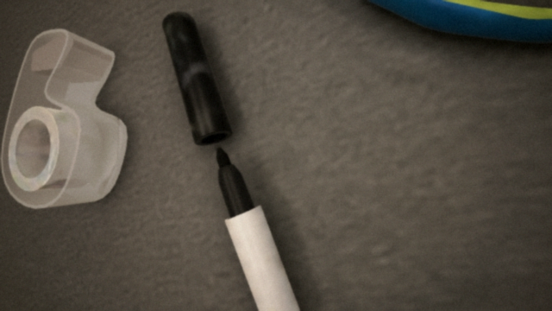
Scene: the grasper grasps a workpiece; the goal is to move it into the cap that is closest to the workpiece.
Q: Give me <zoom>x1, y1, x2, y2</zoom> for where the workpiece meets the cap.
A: <zoom>160, 80, 310, 230</zoom>
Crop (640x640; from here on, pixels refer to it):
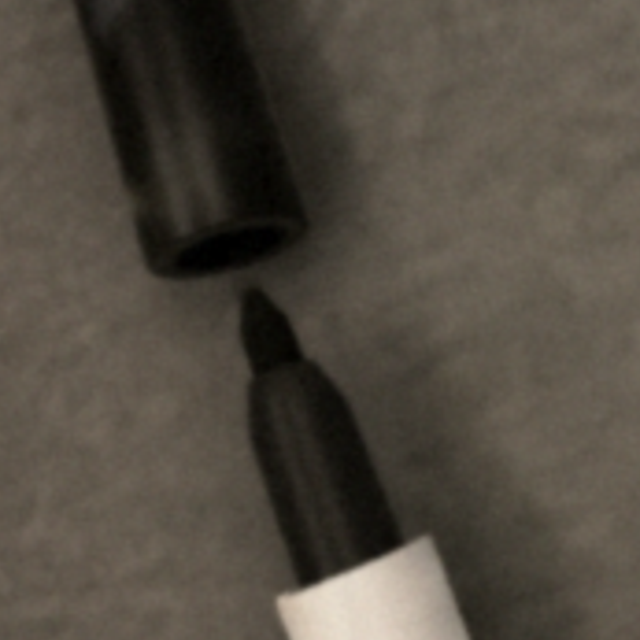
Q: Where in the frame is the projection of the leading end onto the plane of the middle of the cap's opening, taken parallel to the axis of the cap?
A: (226, 218)
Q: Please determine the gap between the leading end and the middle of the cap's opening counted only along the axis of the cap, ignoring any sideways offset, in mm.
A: 6.2
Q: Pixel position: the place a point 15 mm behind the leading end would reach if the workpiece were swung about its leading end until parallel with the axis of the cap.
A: (308, 472)
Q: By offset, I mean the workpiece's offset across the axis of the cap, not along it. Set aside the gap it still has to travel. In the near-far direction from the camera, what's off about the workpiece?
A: It's too near the camera.
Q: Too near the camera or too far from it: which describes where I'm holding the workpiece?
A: Too near the camera.
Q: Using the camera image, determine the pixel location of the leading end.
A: (250, 291)
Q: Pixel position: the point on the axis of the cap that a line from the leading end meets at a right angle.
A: (252, 316)
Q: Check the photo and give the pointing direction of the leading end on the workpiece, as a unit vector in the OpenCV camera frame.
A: [-0.38, -0.91, 0.13]
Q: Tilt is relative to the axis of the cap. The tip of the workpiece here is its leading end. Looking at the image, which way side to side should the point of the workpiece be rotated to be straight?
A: Right
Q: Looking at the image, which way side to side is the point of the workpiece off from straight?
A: Left
